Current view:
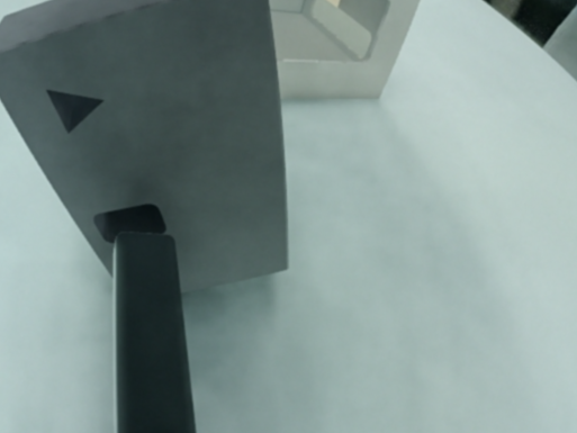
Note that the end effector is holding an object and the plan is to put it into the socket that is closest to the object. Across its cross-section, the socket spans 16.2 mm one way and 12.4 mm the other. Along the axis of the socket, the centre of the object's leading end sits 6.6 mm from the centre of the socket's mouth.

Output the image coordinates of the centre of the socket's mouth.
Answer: (130, 224)

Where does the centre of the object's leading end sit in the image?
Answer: (143, 241)

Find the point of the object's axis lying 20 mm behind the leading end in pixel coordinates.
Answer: (147, 321)

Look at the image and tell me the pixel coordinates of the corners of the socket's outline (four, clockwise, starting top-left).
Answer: (89, 215), (156, 201), (169, 233), (107, 244)

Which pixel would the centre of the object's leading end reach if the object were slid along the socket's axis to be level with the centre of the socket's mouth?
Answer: (142, 219)

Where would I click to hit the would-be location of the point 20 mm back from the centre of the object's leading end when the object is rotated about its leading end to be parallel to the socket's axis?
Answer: (146, 322)

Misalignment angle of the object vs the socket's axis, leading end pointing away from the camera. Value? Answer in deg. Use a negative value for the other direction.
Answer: 1

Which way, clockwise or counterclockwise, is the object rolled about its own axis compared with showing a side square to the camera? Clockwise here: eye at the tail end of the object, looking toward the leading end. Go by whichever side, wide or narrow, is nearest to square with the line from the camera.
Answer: Clockwise

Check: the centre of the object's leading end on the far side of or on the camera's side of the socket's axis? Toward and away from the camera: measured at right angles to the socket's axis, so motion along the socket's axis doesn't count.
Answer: Camera's side

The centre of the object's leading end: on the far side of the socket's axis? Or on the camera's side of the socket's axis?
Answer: Camera's side

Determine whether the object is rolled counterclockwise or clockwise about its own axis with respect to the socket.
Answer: Clockwise

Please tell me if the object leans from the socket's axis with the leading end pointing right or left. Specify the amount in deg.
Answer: 0°
